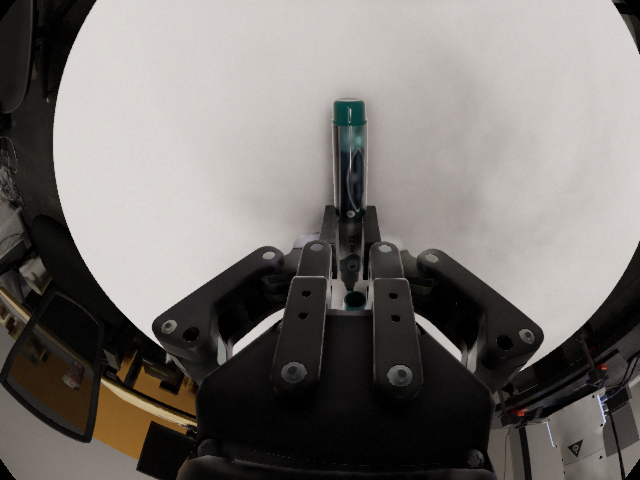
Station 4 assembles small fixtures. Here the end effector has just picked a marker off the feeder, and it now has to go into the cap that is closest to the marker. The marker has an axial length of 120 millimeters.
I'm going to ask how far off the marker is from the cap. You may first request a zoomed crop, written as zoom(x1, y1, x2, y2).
zoom(300, 230, 400, 330)
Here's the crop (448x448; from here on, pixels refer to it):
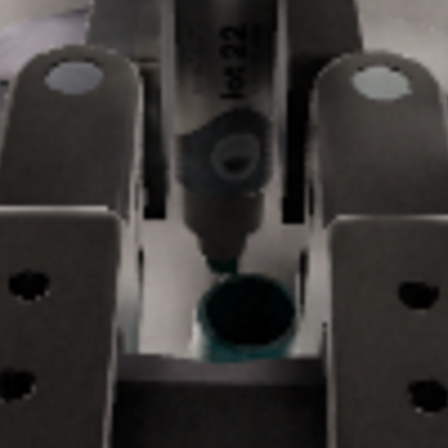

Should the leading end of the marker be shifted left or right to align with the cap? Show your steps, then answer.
Leading end at (226, 269), cap at (250, 311)
Gap along the axis ≈ 7.6 mm
Pushed straight in, it lands at (225, 301)
Its miss has a component of 25.3 px left
Scale that way ≈ 6.48 px/mm
Offset = 25.3 / 6.48 = 3.9 mm
Final answer: right

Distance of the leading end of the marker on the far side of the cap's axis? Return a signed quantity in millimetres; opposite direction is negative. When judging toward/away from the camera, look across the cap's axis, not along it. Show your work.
Leading end at (226, 269), cap at (250, 311)
Gap along the axis ≈ 7.6 mm
Pushed straight in, it lands at (225, 301)
Its miss has a component of 9.1 px away from the camera
Scale that way ≈ 5.01 px/mm
Offset = 9.1 / 5.01 = 1.8 mm
Final answer: 1.8
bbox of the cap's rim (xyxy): [205, 277, 294, 346]
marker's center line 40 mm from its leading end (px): (231, 66)
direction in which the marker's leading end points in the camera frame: [0.06, 0.77, 0.63]
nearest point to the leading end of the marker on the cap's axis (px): (252, 279)
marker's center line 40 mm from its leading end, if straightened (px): (234, 62)
